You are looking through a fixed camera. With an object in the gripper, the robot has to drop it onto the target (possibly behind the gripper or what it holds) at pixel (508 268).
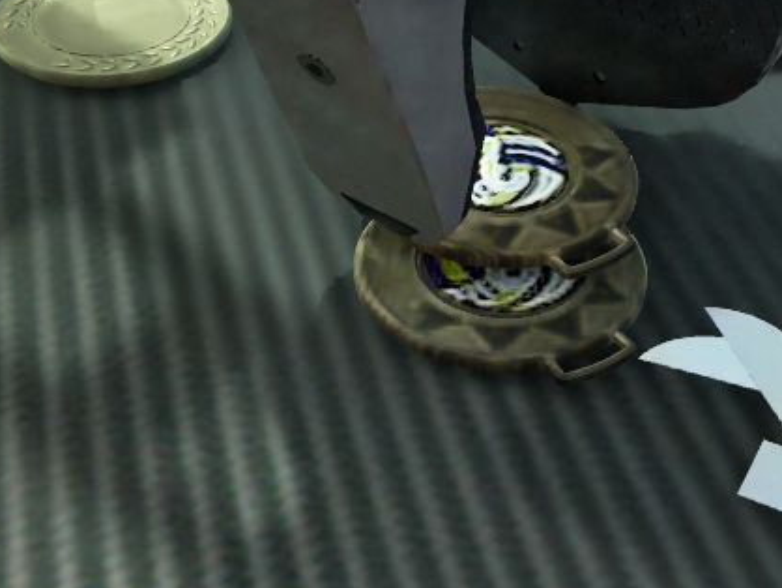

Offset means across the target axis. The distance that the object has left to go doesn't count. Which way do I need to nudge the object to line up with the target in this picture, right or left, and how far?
Right, 1.4 mm
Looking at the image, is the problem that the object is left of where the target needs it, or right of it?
It's left of it.
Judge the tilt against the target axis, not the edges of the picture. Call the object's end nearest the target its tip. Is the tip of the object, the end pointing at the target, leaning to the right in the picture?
No
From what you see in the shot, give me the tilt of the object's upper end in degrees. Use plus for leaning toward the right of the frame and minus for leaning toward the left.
2°
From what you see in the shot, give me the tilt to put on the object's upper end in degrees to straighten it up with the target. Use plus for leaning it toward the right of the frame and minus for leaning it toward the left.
-2°
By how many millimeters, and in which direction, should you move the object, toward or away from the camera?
13.5 mm toward the camera
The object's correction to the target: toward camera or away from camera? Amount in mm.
Toward camera, 13.5 mm.
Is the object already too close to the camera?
No
